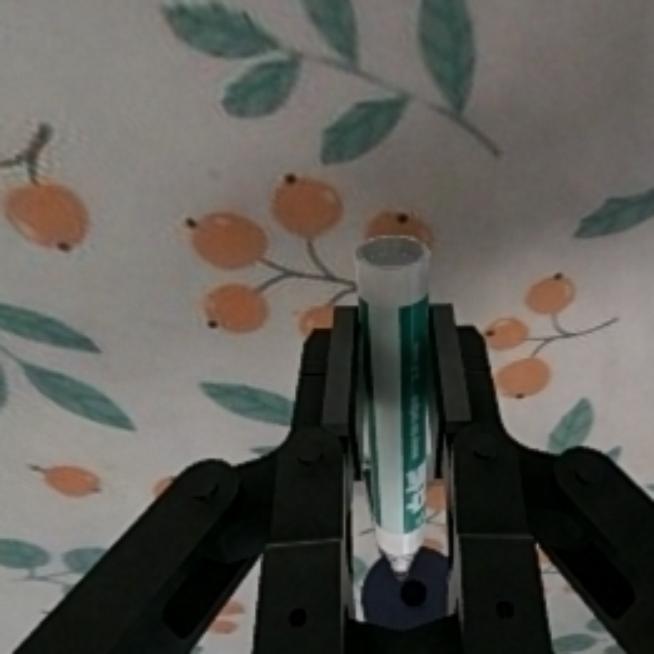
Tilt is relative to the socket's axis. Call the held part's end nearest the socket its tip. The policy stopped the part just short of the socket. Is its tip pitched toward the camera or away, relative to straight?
Its tip is pitched toward the camera.

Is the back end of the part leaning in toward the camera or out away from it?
away

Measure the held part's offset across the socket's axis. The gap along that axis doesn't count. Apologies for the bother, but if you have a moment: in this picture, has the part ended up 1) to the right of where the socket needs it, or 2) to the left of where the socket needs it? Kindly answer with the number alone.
2

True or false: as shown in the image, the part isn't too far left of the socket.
False

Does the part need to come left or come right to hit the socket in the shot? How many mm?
Right, 4.1 mm
